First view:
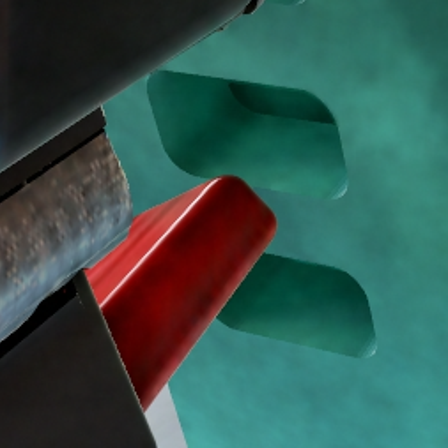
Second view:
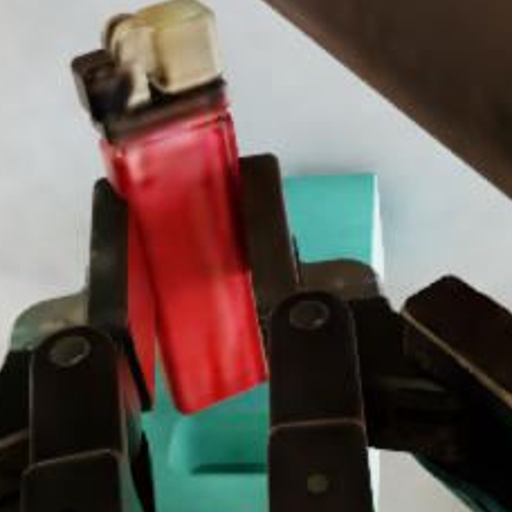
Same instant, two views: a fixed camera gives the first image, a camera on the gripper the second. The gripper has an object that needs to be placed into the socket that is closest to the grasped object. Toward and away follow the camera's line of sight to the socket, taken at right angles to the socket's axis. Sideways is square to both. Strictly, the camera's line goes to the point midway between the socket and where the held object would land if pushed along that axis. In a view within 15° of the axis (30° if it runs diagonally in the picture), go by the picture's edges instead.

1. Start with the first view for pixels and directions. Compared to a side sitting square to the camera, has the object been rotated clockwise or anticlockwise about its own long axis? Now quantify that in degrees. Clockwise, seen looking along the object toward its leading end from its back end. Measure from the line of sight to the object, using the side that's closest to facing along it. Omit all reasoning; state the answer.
clockwise, 17°
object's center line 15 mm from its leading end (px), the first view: (139, 304)
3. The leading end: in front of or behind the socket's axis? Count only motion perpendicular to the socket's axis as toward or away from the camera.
behind
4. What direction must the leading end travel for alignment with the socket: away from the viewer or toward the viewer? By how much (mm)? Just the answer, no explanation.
toward, 2 mm
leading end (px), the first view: (211, 215)
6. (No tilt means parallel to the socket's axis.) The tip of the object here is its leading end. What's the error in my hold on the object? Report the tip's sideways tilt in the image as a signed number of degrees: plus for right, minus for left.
-4°
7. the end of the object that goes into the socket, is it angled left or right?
left
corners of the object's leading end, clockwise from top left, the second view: (166, 397), (258, 357), (277, 382), (182, 424)
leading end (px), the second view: (222, 390)
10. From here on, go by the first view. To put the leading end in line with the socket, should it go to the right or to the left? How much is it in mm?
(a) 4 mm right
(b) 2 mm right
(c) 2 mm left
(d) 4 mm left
d
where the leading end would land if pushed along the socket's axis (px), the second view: (231, 428)
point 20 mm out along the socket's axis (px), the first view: (150, 230)
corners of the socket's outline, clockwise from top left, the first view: (140, 66), (332, 92), (352, 203), (169, 171)
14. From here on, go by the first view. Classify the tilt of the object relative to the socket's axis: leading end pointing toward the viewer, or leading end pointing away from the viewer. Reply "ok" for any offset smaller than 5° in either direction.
ok
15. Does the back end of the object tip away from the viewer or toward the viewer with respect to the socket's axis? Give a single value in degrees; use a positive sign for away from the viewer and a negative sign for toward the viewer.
1
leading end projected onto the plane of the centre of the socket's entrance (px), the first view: (261, 161)
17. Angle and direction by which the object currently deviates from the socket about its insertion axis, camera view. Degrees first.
32° counterclockwise
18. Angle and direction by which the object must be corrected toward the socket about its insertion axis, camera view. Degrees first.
32° clockwise
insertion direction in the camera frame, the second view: [0.14, 0.76, 0.63]
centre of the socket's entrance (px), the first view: (245, 134)
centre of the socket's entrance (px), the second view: (236, 443)
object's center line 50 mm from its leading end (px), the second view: (167, 174)
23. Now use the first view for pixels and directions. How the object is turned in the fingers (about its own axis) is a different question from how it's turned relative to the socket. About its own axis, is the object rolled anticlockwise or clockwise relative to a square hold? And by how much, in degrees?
anticlockwise, 21°
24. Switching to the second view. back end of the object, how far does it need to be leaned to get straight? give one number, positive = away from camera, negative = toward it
-4°
